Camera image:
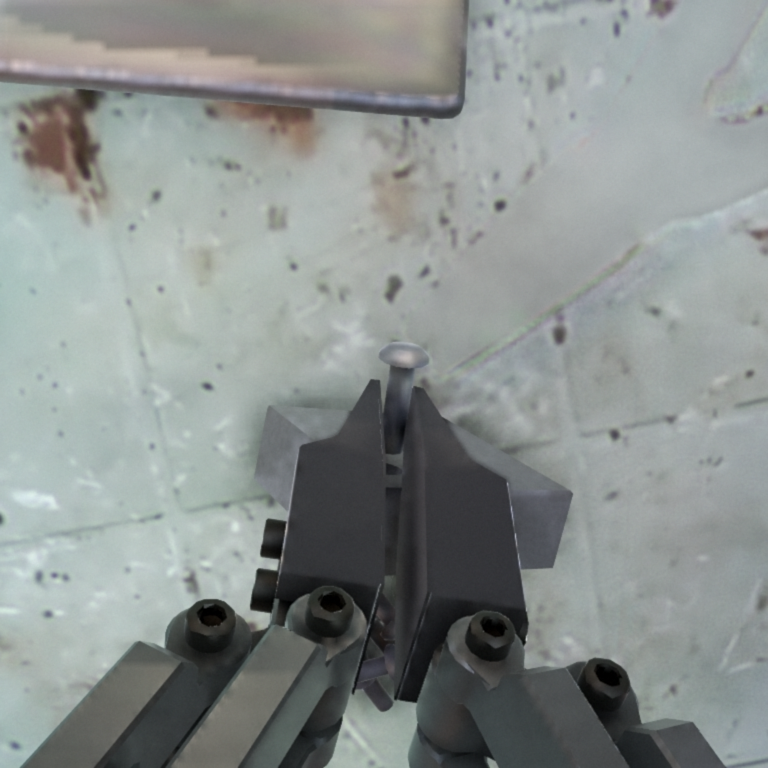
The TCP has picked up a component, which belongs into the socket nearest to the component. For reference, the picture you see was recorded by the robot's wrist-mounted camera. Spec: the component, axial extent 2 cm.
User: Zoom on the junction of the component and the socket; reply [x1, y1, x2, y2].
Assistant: [300, 300, 490, 490]
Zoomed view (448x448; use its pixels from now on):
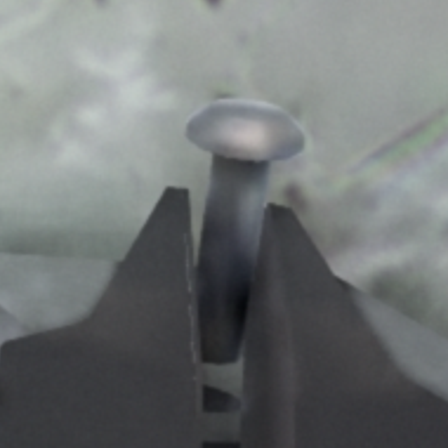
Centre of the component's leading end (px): (213, 352)
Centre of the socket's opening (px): (197, 396)
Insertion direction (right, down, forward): [-0.21, 0.96, 0.20]
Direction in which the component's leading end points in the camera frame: [-0.13, 0.93, 0.35]
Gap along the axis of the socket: 2 mm
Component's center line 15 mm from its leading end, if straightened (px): (255, 168)
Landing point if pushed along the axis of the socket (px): (207, 378)
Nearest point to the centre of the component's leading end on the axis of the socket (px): (203, 369)
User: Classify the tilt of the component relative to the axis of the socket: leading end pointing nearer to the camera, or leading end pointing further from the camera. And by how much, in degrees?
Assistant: Further, 9.0°
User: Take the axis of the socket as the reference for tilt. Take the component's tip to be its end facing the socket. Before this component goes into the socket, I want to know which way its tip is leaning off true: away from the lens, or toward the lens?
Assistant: Away from the lens
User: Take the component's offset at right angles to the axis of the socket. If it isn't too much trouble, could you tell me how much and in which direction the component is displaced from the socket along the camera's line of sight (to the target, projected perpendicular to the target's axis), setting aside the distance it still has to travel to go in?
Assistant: 5 mm away from the camera
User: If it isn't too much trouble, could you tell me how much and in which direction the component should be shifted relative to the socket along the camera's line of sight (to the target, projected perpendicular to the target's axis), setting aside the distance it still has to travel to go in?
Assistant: 5 mm toward the camera
